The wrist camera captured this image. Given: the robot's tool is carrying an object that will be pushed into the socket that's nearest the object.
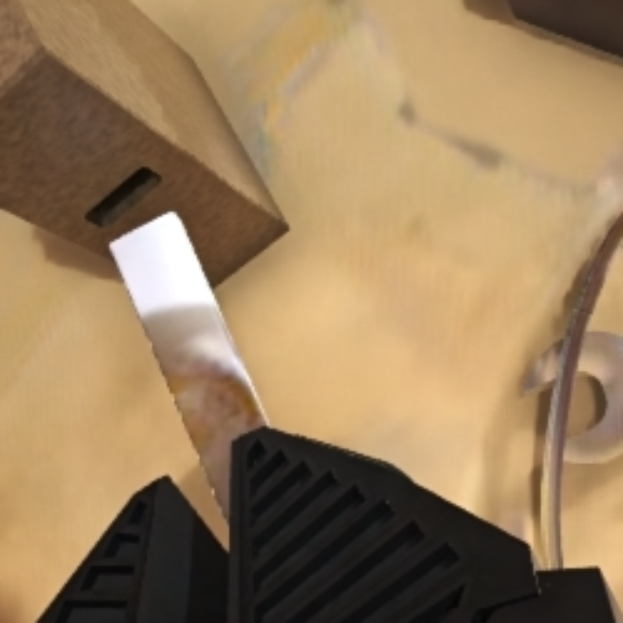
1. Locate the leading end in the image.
(145, 234)

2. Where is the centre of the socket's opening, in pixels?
(123, 198)

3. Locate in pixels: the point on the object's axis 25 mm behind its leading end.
(221, 409)

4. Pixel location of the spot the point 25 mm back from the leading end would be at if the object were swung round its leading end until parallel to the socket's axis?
(236, 400)

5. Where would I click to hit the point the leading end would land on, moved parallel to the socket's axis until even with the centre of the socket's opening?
(119, 188)

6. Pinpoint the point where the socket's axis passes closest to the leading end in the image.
(148, 243)

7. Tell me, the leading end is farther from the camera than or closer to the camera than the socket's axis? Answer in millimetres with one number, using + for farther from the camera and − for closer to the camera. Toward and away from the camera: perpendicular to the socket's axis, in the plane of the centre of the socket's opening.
-2

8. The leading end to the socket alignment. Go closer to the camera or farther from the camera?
farther

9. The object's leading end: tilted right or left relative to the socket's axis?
right

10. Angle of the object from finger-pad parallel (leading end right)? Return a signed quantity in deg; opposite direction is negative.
-1.2

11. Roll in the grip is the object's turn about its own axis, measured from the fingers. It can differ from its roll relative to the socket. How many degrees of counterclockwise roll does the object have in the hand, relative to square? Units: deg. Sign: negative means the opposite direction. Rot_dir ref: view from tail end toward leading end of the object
-8.8

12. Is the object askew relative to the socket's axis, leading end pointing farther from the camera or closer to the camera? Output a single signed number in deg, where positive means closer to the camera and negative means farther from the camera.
0.4

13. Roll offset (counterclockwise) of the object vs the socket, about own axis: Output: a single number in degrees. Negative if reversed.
-12.6
